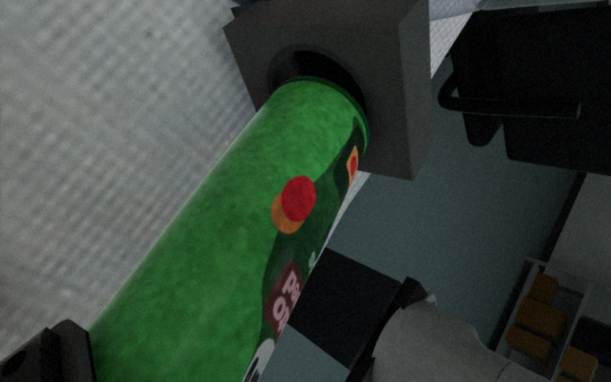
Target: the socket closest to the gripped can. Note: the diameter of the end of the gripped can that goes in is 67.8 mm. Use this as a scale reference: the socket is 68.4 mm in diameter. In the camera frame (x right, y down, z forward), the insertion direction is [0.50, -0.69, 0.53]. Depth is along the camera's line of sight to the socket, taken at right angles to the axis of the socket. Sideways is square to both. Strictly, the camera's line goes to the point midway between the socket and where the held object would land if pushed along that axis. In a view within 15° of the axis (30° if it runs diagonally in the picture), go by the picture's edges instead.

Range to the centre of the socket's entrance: 24.2 cm
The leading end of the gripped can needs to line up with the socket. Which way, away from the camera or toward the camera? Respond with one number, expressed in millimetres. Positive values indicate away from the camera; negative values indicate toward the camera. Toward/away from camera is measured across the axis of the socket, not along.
-2.5
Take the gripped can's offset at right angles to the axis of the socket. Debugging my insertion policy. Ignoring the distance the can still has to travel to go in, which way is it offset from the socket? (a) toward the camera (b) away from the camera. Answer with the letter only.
b
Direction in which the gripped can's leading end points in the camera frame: [0.38, -0.68, 0.63]
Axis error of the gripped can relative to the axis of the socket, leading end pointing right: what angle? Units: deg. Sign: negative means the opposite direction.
-4
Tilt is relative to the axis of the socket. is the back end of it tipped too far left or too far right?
right
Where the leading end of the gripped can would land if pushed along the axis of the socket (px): [326, 114]
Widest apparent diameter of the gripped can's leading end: 109 px
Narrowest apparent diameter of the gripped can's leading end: 82 px
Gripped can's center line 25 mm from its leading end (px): [302, 150]
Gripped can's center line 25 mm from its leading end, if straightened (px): [297, 151]
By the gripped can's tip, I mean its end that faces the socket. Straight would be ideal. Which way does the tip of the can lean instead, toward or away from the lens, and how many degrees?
Away from the lens, 8°
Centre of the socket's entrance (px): [317, 102]
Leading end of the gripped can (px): [317, 125]
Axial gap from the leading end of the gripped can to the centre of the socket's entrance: 12.3 mm
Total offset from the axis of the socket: 9.8 mm
